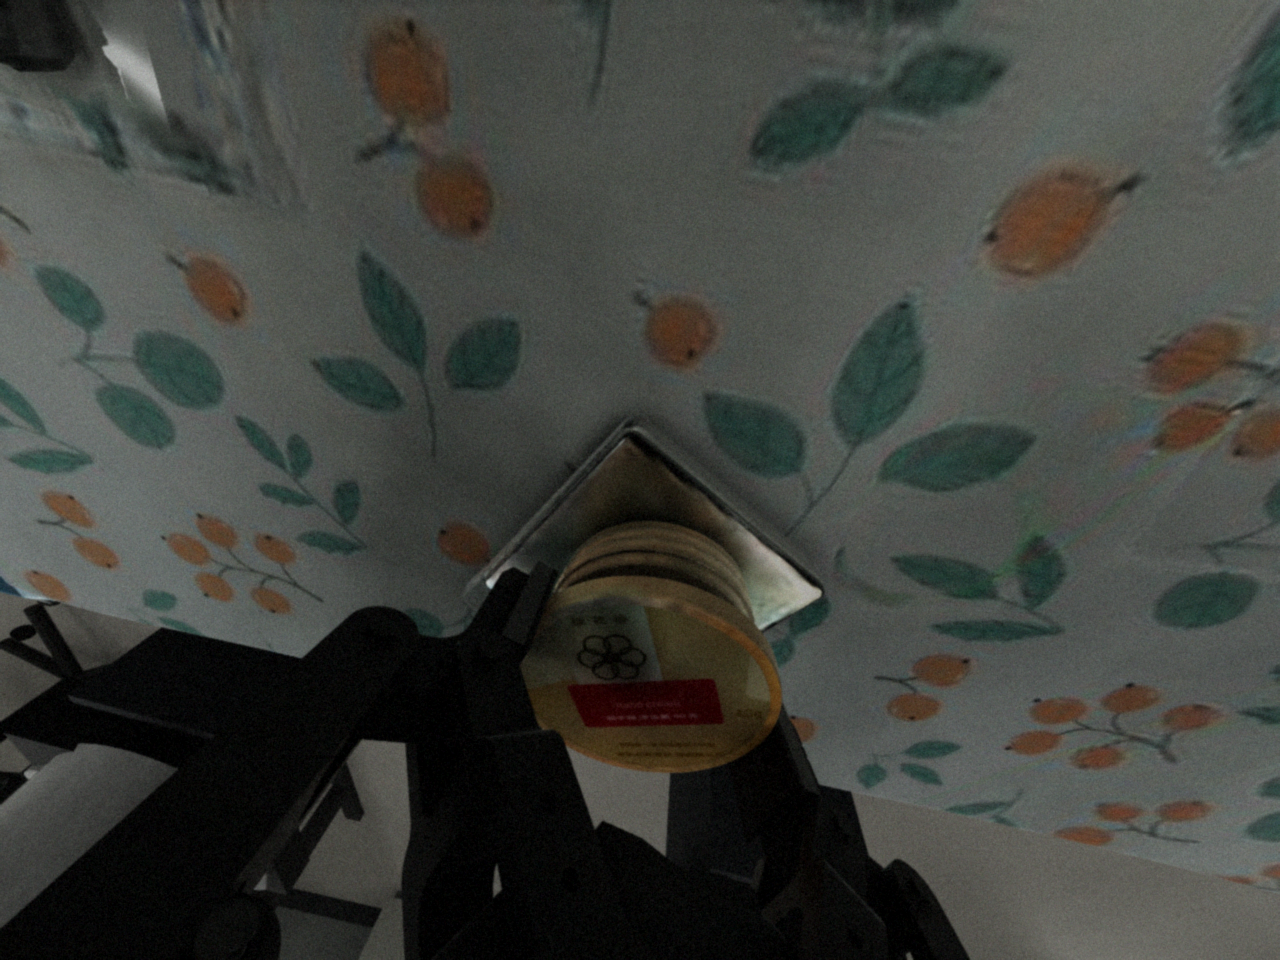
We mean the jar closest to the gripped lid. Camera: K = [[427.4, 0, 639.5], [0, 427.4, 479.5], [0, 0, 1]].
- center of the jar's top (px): x=647, y=645
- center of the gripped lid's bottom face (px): x=644, y=674
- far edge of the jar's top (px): x=639, y=708
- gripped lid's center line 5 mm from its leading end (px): x=642, y=690
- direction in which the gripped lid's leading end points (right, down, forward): [0.12, -0.47, 0.87]
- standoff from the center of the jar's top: 21 mm
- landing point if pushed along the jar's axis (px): x=651, y=620
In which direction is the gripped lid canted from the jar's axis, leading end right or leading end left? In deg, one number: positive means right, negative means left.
0
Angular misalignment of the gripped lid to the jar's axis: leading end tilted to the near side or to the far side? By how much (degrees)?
far side, 1°
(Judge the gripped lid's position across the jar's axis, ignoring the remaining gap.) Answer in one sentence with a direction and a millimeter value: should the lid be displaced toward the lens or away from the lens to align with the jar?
It should be displaced 12 mm away from the lens.
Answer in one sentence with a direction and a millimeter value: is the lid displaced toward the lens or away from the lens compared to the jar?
It is displaced 12 mm toward the lens.
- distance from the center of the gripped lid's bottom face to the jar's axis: 12 mm
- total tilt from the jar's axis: 1°
